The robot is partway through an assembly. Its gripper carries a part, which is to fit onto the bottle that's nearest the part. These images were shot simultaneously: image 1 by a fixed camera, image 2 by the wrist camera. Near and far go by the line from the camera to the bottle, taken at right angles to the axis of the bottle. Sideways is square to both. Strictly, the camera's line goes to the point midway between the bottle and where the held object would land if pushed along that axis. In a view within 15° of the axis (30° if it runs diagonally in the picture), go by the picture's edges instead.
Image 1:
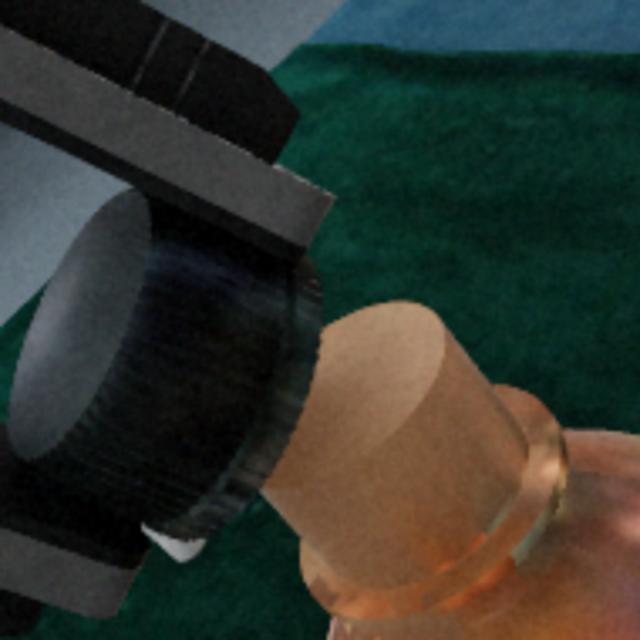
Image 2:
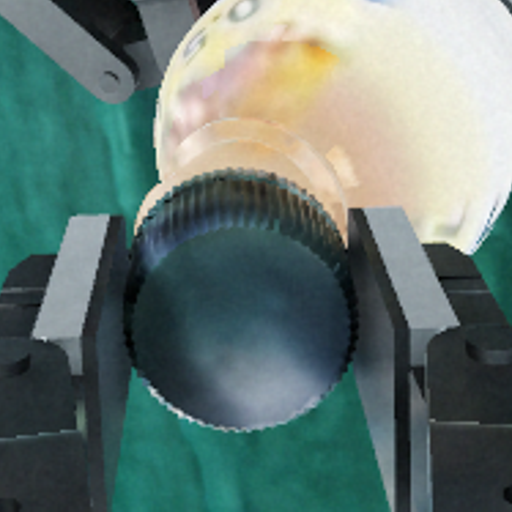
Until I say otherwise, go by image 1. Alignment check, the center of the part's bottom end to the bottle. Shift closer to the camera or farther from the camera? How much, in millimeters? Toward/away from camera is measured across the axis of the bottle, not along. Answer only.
Farther, 2.2 mm

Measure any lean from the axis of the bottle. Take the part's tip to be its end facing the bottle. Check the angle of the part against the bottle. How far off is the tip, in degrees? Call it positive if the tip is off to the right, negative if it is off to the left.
+23°

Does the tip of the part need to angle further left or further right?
Further left
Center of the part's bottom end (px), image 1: (231, 388)
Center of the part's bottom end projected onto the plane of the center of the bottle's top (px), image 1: (284, 449)
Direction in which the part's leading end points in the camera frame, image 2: [0.02, -0.20, 0.98]
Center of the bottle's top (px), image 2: (210, 253)
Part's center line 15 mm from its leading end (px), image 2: (240, 322)
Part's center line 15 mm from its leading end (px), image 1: (94, 329)
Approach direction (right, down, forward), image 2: [0.42, -0.21, 0.88]
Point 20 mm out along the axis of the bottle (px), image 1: (217, 245)
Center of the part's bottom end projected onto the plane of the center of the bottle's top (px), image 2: (260, 247)
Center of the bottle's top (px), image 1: (336, 390)
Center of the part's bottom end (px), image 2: (237, 272)

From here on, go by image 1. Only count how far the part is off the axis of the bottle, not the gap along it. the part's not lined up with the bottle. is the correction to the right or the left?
to the right

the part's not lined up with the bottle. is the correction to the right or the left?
to the right

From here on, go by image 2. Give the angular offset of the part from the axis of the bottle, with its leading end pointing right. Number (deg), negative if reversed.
-17
